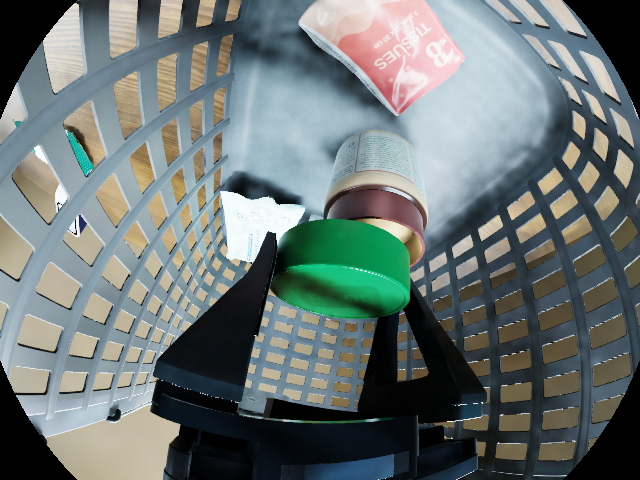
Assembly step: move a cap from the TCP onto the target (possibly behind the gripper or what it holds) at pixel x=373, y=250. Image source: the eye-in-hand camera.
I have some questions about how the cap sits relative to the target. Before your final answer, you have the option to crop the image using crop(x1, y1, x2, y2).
crop(200, 90, 500, 390)
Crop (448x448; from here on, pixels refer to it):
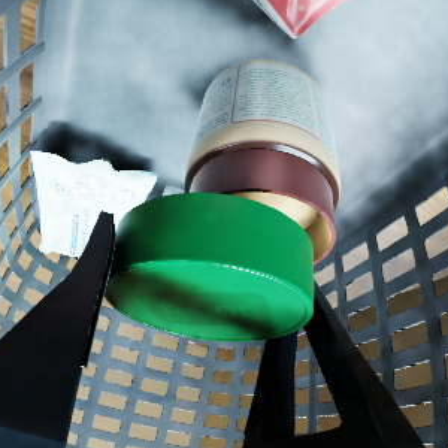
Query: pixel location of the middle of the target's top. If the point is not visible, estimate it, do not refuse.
(258, 239)
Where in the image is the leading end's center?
(212, 255)
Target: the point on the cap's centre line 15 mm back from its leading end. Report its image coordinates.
(207, 296)
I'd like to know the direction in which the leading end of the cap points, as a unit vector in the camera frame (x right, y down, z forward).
[0.15, -0.82, 0.55]
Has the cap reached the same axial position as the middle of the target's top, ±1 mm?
no
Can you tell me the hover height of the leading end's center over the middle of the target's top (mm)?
15 mm
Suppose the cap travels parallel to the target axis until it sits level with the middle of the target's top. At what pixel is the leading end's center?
(218, 220)
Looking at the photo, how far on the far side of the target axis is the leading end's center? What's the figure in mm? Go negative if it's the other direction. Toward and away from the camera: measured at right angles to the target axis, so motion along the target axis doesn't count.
-9
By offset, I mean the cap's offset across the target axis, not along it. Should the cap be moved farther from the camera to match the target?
Yes
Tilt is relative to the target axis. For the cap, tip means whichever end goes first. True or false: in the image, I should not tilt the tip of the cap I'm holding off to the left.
True
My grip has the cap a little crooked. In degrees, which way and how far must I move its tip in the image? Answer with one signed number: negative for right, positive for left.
-1.9°
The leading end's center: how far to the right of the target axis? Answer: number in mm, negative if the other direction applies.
-16
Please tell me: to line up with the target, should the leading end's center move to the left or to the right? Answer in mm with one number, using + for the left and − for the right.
-16
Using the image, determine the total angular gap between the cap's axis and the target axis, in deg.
1.9 degrees
